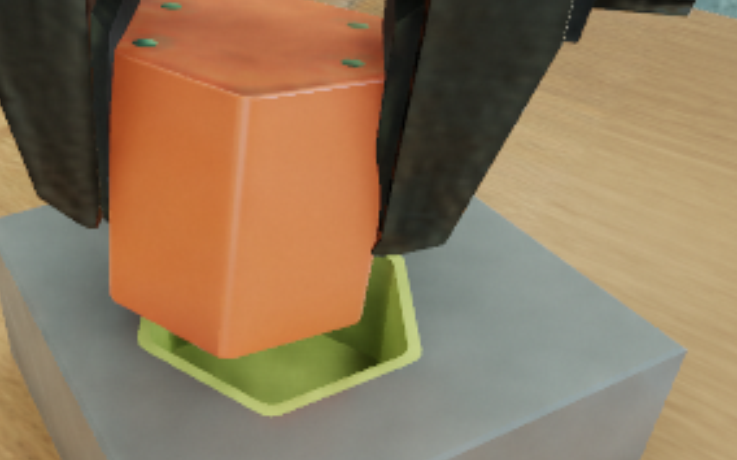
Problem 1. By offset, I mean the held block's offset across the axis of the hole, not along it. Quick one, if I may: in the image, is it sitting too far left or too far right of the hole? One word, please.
left
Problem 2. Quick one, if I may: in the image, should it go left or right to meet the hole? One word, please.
right
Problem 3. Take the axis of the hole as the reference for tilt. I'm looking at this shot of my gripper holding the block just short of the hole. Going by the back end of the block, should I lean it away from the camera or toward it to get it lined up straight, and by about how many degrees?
Toward the camera, 4°
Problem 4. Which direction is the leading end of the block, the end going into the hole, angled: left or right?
left
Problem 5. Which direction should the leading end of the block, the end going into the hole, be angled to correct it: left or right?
right
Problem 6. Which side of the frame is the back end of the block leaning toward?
Right
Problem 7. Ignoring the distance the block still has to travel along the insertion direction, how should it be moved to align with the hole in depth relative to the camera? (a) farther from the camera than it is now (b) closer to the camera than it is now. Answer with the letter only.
b
